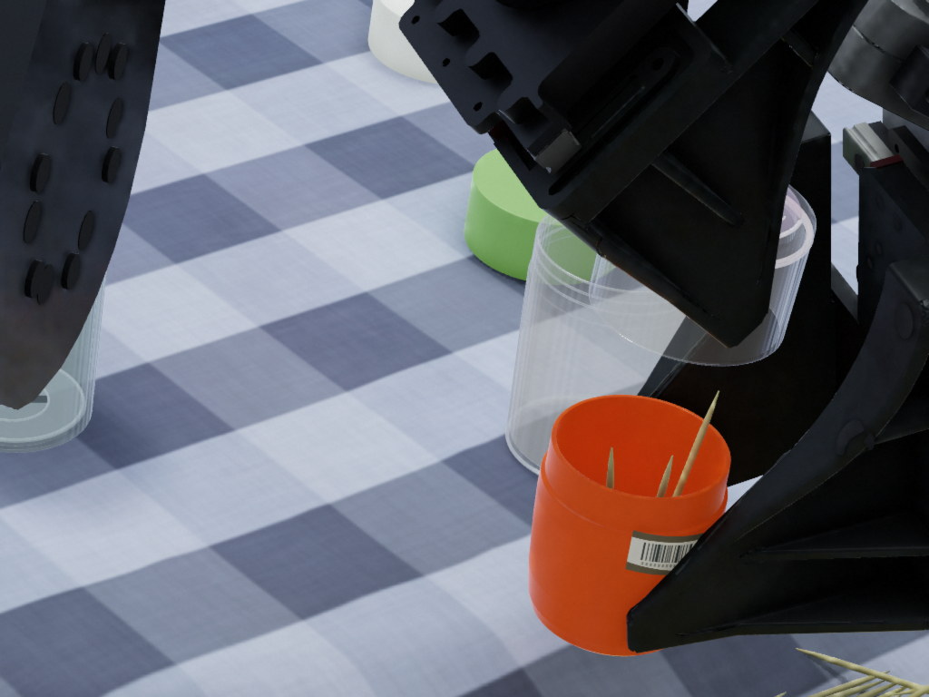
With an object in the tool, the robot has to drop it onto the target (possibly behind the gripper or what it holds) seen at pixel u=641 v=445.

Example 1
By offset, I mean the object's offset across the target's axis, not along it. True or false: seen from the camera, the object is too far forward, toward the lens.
False
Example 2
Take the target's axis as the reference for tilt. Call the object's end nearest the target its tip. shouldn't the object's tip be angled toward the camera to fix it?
no
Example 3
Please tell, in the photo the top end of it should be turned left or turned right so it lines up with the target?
left
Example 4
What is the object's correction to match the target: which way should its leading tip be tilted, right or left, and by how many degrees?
Right, 3.3 degrees
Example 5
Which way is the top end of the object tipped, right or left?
It's tipped right.
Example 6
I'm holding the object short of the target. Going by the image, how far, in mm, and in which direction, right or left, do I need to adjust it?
4 mm, left
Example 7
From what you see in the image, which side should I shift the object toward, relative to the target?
The left
